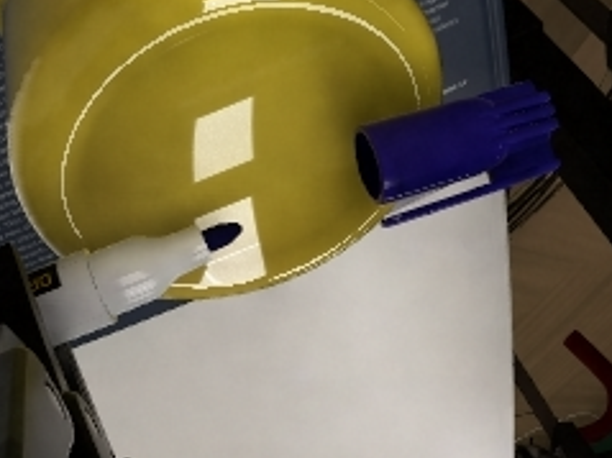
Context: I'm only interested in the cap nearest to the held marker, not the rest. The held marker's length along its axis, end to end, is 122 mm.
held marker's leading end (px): (242, 226)
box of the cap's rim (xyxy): [355, 132, 380, 199]
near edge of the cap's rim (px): (377, 162)
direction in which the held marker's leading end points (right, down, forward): [0.92, -0.38, 0.10]
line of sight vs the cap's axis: 74.4°
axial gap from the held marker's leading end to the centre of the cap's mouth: 25 mm
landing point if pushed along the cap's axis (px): (370, 192)
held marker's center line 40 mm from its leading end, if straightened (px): (32, 276)
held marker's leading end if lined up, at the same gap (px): (237, 200)

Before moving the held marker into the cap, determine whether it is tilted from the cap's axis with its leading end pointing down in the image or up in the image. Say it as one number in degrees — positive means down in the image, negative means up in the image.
-9.1

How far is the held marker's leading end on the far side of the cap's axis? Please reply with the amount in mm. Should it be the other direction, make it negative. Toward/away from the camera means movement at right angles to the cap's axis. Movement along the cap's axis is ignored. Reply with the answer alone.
3

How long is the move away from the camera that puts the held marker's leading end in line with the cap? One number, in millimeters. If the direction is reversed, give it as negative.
-3

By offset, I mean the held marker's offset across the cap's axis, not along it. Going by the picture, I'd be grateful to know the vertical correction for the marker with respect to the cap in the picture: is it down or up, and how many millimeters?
Up, 5 mm

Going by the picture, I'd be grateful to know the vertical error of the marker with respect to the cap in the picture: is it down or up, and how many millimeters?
Down, 5 mm
